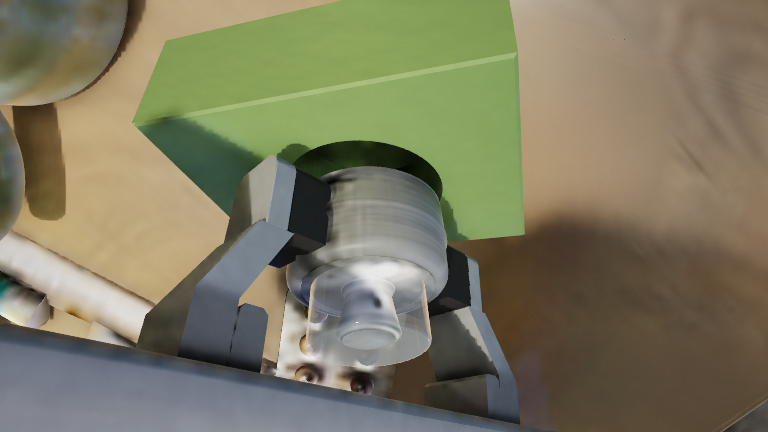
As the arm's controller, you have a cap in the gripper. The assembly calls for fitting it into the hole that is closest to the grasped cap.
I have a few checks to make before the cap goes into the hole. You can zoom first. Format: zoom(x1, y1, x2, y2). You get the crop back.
zoom(180, 112, 500, 432)
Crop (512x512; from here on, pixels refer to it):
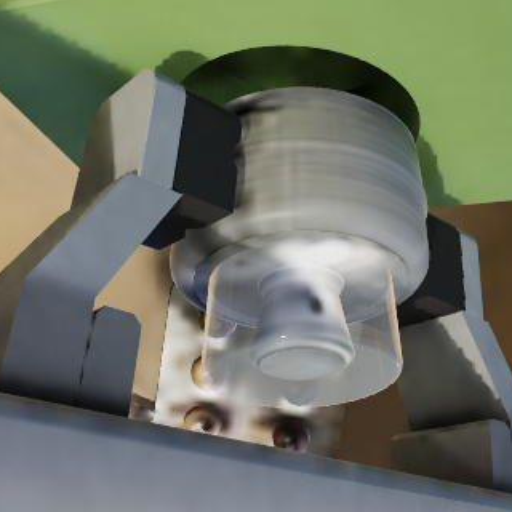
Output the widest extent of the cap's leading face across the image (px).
236
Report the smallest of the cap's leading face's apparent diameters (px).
138
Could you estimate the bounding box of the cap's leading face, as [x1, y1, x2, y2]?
[180, 83, 415, 222]
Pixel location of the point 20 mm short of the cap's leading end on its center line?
(301, 266)
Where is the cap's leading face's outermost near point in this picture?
(303, 83)
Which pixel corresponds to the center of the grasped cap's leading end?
(299, 161)
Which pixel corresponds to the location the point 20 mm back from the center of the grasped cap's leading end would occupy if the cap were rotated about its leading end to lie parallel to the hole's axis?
(292, 270)
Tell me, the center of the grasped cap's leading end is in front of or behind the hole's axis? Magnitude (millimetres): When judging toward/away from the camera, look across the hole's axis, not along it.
3.4 mm behind
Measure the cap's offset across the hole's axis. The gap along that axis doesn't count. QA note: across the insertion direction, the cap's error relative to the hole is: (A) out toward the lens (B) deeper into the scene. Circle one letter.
B
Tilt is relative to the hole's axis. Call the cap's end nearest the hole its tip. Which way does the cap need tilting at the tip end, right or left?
Right
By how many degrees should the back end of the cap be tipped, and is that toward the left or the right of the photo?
4°, toward the left.
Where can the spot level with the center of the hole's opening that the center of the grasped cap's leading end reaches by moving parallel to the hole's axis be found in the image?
(300, 138)
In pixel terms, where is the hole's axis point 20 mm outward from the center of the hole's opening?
(288, 233)
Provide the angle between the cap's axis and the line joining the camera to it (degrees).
54
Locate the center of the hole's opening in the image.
(295, 127)
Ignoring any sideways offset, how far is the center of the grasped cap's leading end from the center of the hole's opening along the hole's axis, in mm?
4.6 mm
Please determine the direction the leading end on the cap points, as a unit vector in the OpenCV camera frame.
[-0.04, -0.82, 0.58]
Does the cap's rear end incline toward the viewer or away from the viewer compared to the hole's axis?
Toward
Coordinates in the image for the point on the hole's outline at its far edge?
(291, 188)
